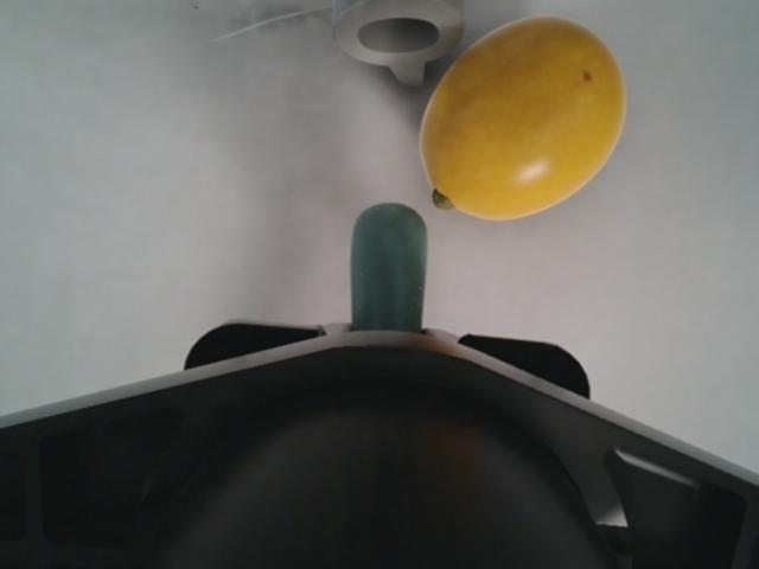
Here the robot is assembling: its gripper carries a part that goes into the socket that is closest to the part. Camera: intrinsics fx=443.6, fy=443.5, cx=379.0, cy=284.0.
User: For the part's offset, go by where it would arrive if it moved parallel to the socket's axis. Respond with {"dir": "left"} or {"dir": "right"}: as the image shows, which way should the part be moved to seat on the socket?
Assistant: {"dir": "right"}

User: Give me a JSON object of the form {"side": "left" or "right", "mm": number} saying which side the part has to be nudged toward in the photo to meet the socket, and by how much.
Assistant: {"side": "right", "mm": 2.1}

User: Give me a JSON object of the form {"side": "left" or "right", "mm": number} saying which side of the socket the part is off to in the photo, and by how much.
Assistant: {"side": "left", "mm": 2.1}

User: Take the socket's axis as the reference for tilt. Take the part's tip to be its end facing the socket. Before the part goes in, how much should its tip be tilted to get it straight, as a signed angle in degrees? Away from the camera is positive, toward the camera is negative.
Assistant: -3.5°

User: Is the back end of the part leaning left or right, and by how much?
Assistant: Left, 3.5°

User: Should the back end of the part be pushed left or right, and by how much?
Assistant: Right, 3.5°

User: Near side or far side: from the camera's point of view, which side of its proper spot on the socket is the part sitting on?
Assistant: Far side

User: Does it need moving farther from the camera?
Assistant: No.

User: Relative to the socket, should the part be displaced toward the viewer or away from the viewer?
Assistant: Toward the viewer
